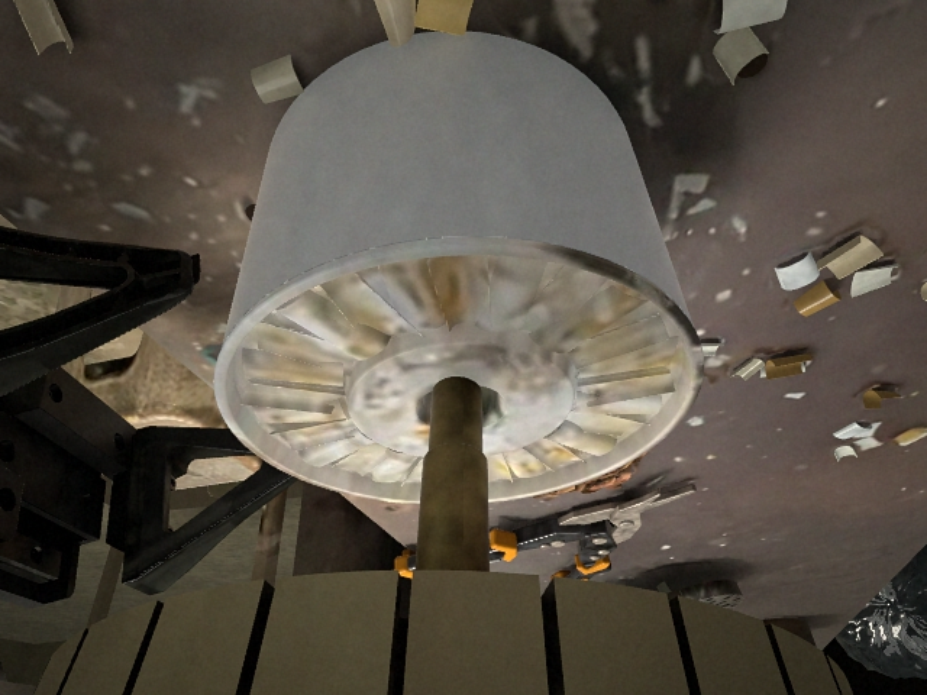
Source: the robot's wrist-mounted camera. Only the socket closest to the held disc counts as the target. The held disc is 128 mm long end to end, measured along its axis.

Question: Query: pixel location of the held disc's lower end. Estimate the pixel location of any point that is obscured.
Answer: [457, 392]
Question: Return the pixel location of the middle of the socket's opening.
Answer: [461, 409]
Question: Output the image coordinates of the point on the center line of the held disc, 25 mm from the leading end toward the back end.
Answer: [455, 473]
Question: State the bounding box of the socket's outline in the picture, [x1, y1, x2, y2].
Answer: [417, 385, 505, 431]
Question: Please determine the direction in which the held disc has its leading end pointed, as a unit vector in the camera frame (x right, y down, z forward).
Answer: [0.01, -0.70, 0.71]
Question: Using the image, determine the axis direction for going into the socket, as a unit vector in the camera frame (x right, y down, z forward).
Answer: [-0.04, -0.80, 0.59]
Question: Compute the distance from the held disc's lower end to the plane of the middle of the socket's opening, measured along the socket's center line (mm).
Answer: 3
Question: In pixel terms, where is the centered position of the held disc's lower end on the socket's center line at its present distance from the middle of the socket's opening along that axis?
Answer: [462, 419]
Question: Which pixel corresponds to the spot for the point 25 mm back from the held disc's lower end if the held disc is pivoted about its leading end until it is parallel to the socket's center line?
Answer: [461, 481]
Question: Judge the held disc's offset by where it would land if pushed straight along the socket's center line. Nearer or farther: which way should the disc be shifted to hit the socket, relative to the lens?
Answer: Farther
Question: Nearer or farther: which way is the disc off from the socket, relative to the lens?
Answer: Nearer
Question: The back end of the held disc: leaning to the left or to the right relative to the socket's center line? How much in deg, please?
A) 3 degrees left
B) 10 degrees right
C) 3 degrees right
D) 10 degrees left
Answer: A
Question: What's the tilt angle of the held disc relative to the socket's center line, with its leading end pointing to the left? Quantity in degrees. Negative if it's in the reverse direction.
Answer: -3
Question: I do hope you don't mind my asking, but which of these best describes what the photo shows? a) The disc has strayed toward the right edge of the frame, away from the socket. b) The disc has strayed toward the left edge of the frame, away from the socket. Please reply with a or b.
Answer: b
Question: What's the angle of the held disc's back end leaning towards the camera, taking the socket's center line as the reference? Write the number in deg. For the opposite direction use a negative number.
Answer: 9
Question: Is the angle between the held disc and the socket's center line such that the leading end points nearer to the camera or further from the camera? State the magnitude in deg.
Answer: 9 degrees further
